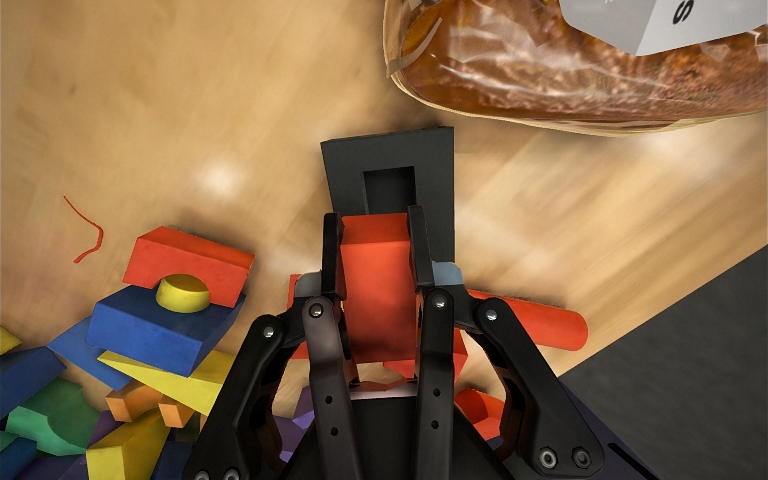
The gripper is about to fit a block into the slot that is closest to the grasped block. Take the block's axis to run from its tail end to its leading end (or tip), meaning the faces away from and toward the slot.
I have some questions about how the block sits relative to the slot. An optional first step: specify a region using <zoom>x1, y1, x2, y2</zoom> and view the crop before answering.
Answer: <zoom>230, 140, 480, 390</zoom>
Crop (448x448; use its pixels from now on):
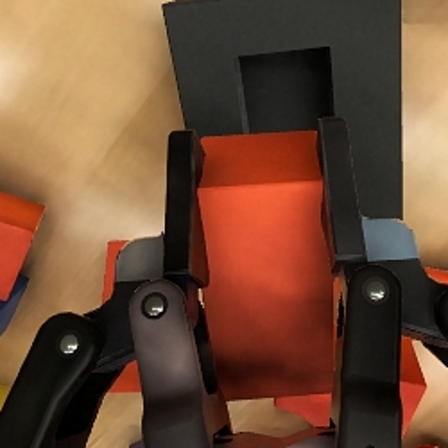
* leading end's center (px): (265, 233)
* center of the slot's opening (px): (290, 145)
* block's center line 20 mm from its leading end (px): (267, 267)
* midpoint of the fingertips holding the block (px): (258, 136)
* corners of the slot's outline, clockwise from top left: (232, 57), (330, 46), (341, 222), (257, 229)
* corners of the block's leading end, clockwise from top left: (200, 136), (316, 129), (318, 313), (223, 319)
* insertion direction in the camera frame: [0.02, -0.40, 0.92]
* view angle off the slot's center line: 20 deg
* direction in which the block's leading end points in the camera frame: [-0.05, -0.43, 0.90]
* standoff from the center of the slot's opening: 39.1 mm
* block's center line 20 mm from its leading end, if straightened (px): (263, 265)
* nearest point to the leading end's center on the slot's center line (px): (292, 184)
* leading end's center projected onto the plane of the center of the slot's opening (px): (268, 186)

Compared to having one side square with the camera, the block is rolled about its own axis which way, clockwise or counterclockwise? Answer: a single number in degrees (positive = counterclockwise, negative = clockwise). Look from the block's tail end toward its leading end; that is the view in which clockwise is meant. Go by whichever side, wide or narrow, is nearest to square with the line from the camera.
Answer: 1

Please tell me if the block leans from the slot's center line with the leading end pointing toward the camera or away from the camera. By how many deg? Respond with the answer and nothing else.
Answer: 2 deg toward

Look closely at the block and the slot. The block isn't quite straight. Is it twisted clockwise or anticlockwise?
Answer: clockwise

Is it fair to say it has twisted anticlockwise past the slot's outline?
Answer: No

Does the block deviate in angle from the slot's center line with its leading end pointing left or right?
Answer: left

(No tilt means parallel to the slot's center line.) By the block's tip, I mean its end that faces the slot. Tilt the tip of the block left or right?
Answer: Right

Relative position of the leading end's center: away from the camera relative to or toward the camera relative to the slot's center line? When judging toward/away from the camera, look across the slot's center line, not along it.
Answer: away

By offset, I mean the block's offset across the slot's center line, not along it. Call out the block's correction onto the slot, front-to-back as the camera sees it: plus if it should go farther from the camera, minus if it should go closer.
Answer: -18.9 mm
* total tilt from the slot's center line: 4 deg
